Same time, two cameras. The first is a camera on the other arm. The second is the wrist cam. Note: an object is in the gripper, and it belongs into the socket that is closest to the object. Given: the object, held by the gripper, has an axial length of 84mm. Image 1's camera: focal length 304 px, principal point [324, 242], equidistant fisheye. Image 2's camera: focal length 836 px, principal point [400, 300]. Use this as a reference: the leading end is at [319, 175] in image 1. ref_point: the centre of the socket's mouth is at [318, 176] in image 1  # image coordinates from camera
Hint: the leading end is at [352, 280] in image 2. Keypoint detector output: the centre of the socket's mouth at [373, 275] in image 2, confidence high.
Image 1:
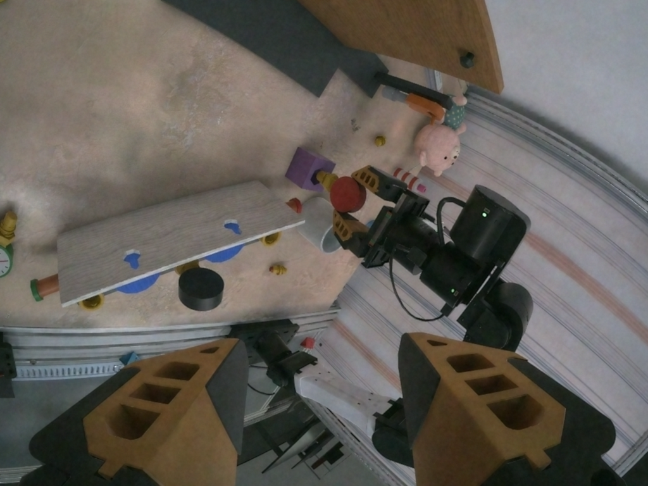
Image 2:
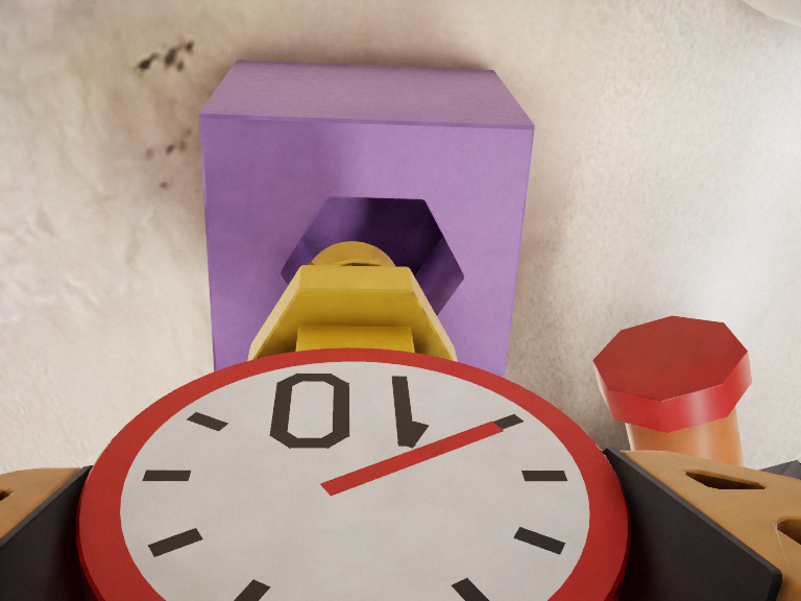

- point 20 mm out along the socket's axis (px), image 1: [327, 182]
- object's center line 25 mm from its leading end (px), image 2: [353, 359]
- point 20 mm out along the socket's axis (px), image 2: [375, 334]
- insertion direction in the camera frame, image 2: [-0.04, -0.44, 0.90]
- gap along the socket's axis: 1.8 mm
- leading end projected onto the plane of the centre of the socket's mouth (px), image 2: [352, 275]
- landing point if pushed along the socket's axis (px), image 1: [319, 174]
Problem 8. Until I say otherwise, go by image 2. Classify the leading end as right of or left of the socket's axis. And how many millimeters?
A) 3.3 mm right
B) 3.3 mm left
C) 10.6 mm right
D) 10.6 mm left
B
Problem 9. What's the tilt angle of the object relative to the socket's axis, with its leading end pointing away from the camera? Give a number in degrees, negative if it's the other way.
0
